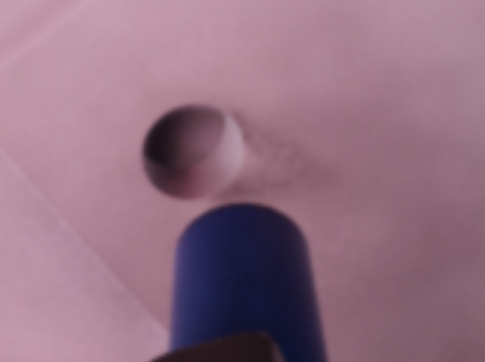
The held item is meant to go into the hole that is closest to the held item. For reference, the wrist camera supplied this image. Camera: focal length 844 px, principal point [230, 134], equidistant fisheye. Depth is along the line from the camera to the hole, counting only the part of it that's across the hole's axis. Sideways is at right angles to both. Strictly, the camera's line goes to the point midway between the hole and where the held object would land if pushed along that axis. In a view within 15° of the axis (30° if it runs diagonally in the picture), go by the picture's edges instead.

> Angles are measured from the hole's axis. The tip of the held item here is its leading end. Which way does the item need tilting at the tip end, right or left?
Left
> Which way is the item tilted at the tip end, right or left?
Right
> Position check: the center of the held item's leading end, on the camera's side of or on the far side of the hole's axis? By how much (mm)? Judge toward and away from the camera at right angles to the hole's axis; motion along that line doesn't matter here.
Camera's side, 5.3 mm
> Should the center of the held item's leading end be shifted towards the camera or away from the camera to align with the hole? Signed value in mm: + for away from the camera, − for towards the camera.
5.3
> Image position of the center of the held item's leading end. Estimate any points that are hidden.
[241, 258]
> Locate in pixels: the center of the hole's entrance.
[193, 153]
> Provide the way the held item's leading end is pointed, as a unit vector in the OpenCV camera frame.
[-0.02, -0.45, 0.90]
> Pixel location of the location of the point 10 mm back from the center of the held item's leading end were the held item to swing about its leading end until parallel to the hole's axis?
[263, 303]
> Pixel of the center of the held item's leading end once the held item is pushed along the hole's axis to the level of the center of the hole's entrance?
[179, 127]
